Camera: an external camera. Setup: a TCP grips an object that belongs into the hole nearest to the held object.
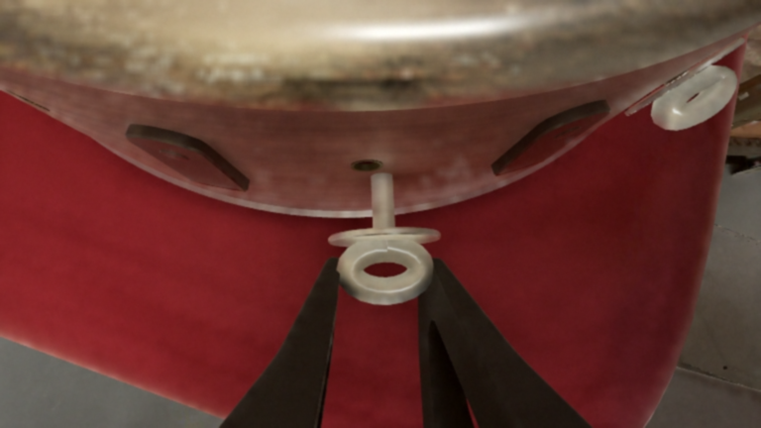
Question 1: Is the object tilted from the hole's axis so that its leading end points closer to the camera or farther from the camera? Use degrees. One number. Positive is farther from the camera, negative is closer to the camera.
1
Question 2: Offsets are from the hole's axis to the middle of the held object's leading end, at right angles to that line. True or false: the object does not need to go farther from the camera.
True
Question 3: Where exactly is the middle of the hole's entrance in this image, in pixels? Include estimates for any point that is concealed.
(366, 166)
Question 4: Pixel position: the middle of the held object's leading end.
(381, 176)
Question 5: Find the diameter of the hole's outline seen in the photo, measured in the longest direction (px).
26 px
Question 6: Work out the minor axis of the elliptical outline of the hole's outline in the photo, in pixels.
8 px
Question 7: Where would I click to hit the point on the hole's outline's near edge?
(366, 162)
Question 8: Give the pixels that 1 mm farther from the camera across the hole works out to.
1.3
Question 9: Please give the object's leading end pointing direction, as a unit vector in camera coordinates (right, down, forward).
[-0.04, -0.98, 0.19]
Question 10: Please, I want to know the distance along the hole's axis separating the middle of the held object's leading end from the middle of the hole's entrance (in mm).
1.3 mm
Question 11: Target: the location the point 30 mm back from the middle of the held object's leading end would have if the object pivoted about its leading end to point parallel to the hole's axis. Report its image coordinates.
(389, 297)
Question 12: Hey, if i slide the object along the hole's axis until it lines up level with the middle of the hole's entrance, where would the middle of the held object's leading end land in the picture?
(381, 171)
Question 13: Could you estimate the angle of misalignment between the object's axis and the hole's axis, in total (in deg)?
1°
